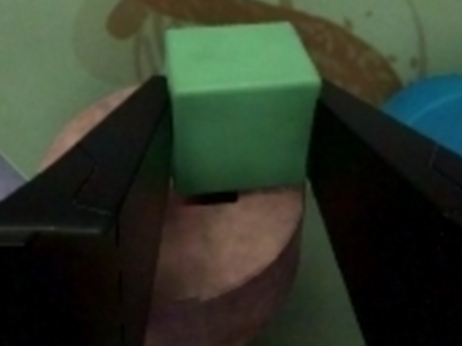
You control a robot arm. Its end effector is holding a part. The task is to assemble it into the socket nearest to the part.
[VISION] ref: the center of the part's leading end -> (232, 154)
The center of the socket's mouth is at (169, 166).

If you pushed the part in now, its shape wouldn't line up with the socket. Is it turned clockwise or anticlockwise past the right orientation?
It's turned anticlockwise past it.

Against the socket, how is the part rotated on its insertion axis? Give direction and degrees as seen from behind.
Anticlockwise 4°

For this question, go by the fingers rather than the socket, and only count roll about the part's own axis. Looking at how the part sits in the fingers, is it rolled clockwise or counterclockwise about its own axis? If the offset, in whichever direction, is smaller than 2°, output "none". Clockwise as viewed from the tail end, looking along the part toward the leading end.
Counterclockwise

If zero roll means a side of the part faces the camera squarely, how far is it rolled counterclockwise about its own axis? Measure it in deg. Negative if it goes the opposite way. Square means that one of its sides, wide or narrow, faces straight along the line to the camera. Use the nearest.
13

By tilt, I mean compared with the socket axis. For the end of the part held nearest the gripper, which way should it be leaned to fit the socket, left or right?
left

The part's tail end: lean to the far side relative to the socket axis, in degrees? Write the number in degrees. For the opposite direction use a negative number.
1

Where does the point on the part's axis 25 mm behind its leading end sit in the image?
(237, 60)

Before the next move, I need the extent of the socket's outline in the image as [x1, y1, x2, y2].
[100, 126, 239, 212]

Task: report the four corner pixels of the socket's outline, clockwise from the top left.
(110, 134), (228, 126), (239, 202), (100, 212)

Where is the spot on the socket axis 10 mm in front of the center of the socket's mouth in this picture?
(166, 132)

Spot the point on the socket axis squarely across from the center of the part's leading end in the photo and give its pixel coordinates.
(169, 160)

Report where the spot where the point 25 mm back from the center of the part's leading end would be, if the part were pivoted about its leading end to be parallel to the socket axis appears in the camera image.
(230, 62)

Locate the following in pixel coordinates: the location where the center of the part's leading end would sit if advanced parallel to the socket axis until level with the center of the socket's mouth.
(232, 159)

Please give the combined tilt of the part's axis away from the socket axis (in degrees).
3°
